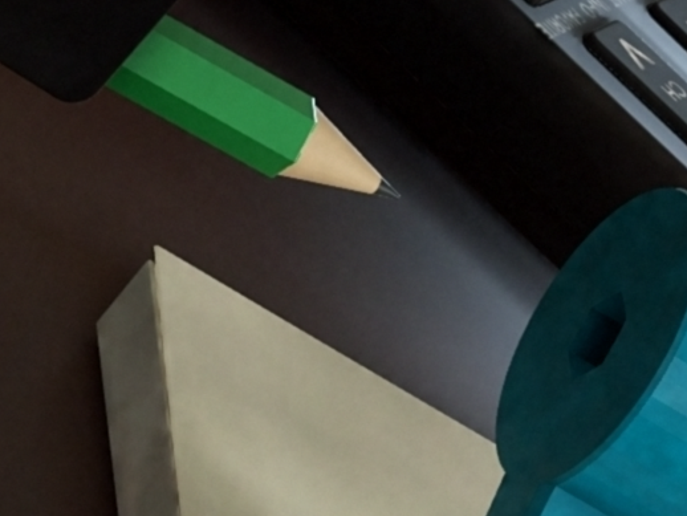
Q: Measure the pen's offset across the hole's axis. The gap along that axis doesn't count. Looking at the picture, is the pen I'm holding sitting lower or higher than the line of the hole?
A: higher

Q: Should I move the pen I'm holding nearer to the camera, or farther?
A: I should move it farther.

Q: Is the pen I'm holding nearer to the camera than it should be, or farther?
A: It's nearer than it should be.

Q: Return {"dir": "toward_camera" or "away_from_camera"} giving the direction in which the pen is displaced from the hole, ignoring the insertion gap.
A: {"dir": "toward_camera"}
